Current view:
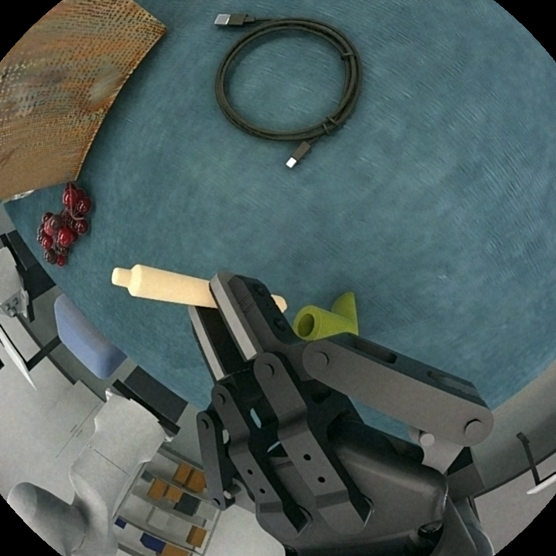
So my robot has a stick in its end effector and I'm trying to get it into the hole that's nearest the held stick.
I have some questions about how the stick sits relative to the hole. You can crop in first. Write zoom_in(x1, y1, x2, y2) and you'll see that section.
zoom_in(250, 260, 350, 360)
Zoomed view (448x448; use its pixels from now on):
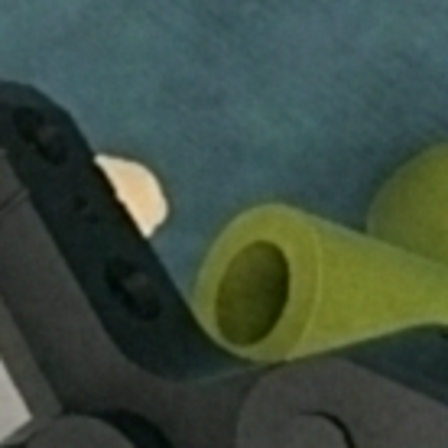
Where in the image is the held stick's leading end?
(155, 209)
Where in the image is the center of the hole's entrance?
(251, 293)
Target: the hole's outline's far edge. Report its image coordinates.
(219, 281)
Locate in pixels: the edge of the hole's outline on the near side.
(285, 305)
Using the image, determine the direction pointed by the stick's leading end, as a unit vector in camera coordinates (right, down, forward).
[0.58, 0.18, 0.79]
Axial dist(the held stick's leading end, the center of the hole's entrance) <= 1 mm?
No
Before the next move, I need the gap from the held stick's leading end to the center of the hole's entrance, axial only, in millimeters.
17 mm
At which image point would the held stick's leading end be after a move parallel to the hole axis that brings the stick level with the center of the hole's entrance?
(248, 242)
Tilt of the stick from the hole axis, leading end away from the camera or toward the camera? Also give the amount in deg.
Away, 22°
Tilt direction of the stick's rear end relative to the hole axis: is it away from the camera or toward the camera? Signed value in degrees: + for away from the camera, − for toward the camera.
-22
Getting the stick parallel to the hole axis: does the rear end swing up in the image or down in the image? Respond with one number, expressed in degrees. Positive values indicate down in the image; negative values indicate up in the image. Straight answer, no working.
-7
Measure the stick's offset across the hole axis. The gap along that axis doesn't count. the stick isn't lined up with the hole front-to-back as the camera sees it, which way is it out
back, away from the camera
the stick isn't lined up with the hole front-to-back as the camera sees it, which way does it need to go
forward, toward the camera
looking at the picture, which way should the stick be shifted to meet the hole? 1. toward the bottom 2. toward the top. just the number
1
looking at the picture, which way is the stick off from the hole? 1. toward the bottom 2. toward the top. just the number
2
